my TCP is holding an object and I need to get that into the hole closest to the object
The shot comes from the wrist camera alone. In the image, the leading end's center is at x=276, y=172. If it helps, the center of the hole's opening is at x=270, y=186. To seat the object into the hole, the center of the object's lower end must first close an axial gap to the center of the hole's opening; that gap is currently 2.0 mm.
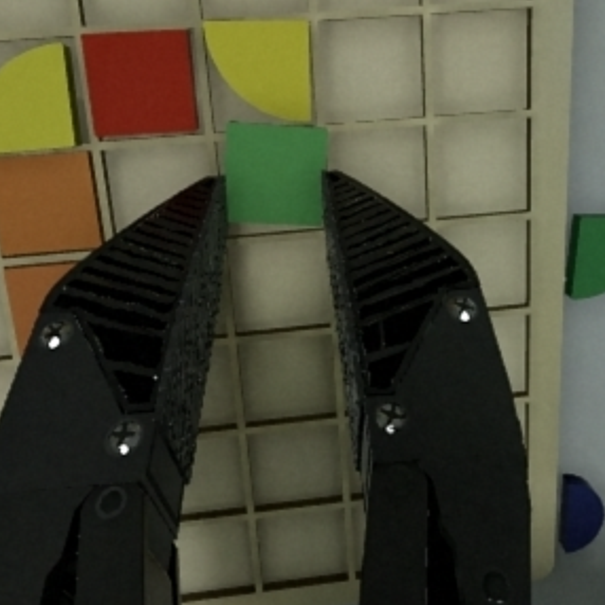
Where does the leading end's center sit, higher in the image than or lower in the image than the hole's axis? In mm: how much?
Higher, 4.3 mm
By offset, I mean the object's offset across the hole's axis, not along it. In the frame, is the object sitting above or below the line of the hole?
Above
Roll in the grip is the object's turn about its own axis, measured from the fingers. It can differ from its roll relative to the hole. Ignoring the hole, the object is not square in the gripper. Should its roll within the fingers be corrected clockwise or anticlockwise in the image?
Anticlockwise
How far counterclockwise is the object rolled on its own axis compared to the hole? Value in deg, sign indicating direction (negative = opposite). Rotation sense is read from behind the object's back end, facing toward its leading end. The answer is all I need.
-8
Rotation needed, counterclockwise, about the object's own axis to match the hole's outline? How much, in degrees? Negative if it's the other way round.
+8
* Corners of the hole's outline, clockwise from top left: x=213, y=140, x=318, y=132, x=325, y=231, x=224, y=239
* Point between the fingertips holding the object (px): x=274, y=181
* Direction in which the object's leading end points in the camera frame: [-0.06, -0.16, 0.99]
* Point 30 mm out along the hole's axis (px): x=265, y=215
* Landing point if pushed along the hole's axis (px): x=276, y=171
